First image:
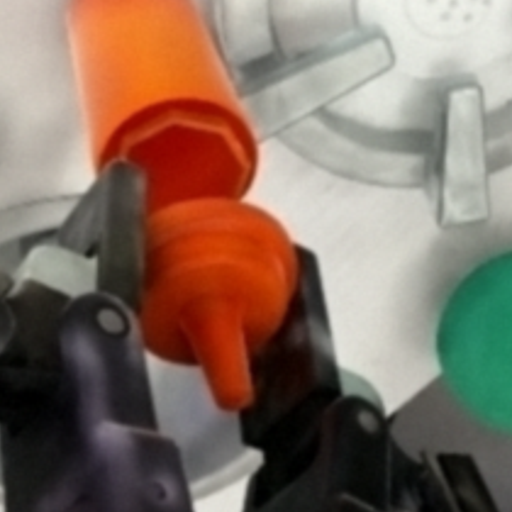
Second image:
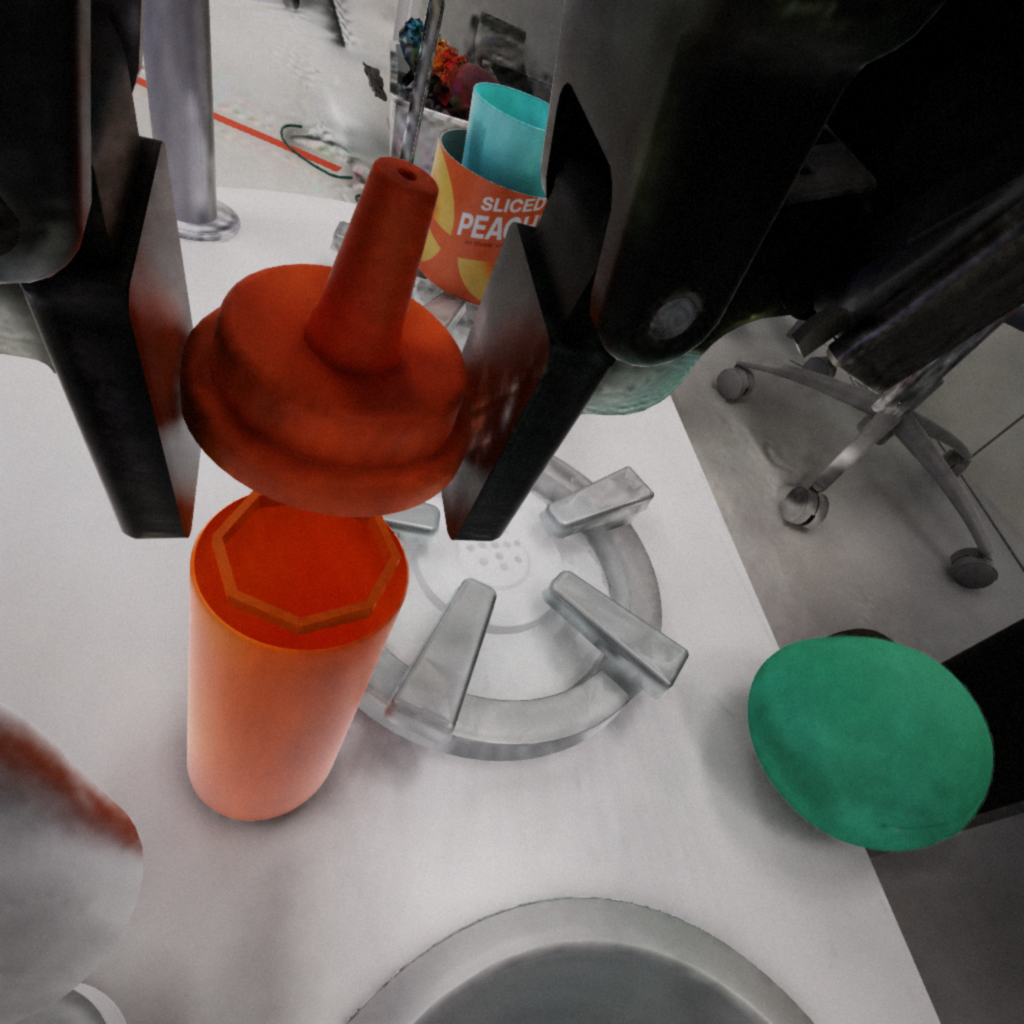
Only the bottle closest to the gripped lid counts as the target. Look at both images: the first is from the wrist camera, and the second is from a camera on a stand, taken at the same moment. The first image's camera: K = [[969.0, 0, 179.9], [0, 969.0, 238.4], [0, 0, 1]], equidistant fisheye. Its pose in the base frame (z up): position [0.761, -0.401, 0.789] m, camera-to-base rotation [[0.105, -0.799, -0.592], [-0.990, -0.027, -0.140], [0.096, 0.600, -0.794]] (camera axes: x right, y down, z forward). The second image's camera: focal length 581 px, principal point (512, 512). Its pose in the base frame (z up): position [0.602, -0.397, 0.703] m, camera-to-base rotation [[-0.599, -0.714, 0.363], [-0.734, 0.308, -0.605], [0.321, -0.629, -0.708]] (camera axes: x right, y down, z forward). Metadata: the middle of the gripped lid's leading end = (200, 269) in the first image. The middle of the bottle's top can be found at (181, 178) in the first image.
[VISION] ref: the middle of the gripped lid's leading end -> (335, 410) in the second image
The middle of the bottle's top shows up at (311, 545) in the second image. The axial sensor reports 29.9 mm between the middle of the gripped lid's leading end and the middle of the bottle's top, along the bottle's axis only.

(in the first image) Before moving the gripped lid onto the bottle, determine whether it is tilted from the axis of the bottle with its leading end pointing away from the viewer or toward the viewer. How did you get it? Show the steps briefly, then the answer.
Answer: Leading end at (200, 269)
30 mm back along its center line: (223, 395)
If it were straight, that would be at (221, 386)
The difference has a component of 9.9 px away from the viewer
At about 4.24 px/mm, that's 9.9 / 4.24 = 2.3 mm
Its rear end leans asin(2.3 / 30) = 4° that way, so its leading end points toward the viewer
=> toward

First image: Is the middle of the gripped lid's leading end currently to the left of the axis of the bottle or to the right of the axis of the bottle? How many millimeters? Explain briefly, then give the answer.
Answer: Leading end at (200, 269), bottle at (181, 178)
Gap along the axis ≈ 29.9 mm
Pushed straight on, it lands at (184, 179)
Its miss has a component of 2.4 px to the right
Scale that way ≈ 4.81 px/mm
Offset = 2.4 / 4.81 = 0.5 mm
=> right, 0.5 mm

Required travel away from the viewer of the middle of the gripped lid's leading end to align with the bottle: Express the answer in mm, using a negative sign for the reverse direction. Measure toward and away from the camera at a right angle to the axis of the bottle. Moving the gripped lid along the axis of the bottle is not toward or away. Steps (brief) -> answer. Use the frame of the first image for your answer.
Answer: The first image: leading end at (200, 269), bottle at (181, 178)
The second image: leading end at (335, 410), bottle at (311, 545)
Let g be the gap along the axis, d the offset away from the first image's camera, and s the offset to the right in the first image
s ≈ 0.5 mm
In the first image it looks 17.1 mm out along the axis: 0.56 g + 0.83 d = 17.1
In the second image it looks 17.6 mm out along the axis: 0.59 g - 0.55 d + 0.59 s = 17.6
Solving: g = 29.8 mm, d = 0.5 mm
=> -0.5
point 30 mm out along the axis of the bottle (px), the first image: (197, 268)
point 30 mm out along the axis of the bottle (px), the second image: (329, 408)
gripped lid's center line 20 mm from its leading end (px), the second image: (366, 274)
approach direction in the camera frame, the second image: [-0.32, 0.63, 0.71]
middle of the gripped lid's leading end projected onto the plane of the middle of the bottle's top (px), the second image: (316, 546)
